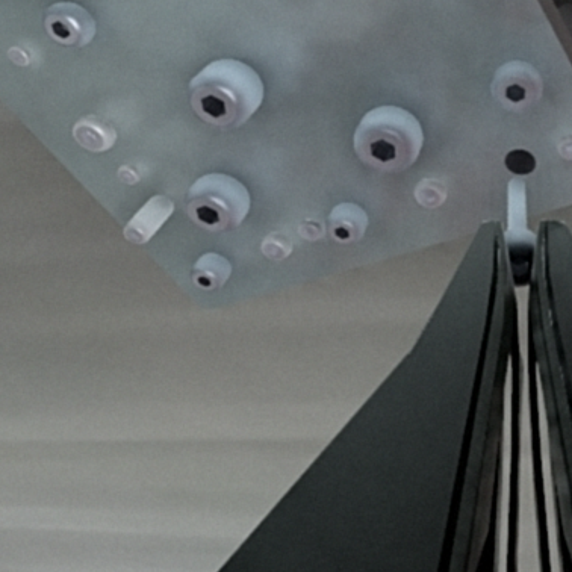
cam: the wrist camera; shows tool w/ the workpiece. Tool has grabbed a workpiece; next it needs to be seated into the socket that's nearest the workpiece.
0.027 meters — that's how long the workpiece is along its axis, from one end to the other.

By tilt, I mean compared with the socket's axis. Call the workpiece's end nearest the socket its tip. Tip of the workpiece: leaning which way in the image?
Left
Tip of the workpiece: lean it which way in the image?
Right
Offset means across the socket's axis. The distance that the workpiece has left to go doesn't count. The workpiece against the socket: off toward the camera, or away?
away
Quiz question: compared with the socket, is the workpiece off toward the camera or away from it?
Away from it
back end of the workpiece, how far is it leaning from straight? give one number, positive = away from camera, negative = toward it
-14°
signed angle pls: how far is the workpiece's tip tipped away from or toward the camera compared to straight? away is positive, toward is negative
+14°
